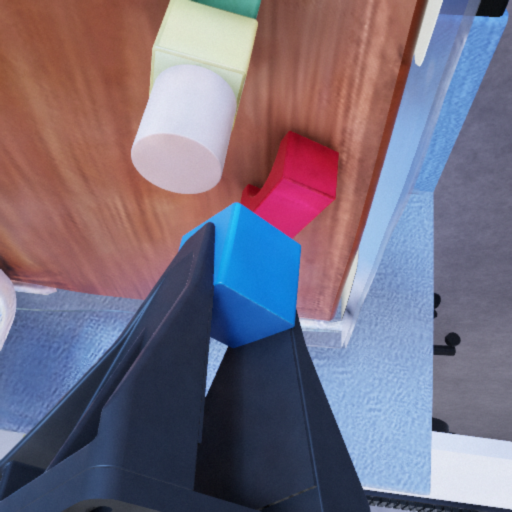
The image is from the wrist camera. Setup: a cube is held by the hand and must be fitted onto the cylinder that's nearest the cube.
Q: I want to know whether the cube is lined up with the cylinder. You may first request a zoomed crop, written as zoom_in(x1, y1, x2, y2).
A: zoom_in(100, 50, 410, 360)
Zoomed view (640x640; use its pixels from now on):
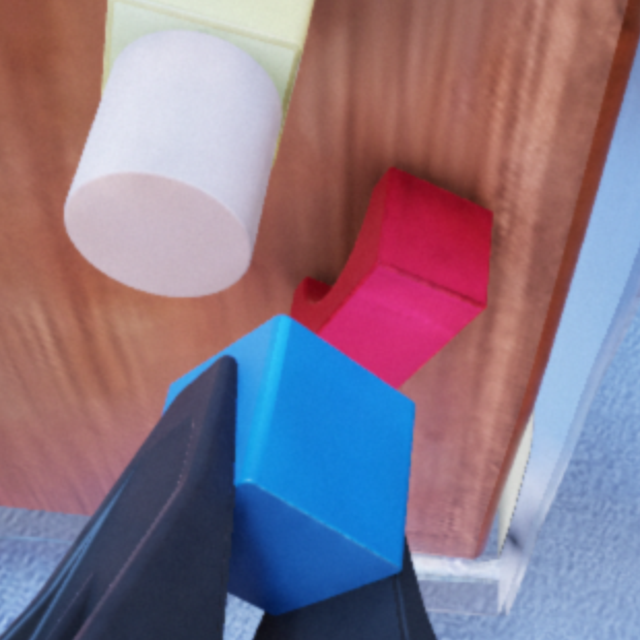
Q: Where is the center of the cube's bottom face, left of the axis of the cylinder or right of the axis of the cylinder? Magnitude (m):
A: 0.025 m right
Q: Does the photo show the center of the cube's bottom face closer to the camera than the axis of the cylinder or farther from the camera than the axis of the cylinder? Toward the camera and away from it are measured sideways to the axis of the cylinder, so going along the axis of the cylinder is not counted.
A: farther
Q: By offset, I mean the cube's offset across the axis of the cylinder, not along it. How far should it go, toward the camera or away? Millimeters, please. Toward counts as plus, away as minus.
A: +15 mm
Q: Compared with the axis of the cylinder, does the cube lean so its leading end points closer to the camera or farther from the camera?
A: farther
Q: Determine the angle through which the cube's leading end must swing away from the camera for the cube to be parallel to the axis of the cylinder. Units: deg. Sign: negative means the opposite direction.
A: -5
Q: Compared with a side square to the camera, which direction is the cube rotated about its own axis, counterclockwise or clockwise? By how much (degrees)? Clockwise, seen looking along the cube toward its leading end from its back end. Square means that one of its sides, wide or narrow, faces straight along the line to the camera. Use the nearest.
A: 35° clockwise
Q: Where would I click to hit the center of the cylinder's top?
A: (157, 240)
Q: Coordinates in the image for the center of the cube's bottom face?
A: (291, 395)
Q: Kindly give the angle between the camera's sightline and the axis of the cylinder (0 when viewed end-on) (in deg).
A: 52
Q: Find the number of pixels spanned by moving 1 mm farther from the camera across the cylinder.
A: 4.2
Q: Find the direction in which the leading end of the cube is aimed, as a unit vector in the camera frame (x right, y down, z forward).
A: [0.12, -0.81, 0.57]
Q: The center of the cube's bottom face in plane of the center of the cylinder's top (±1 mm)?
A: no
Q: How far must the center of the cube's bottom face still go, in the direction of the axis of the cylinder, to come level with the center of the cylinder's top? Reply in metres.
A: 0.012 m
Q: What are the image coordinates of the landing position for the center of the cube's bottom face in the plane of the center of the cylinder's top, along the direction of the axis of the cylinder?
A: (302, 332)
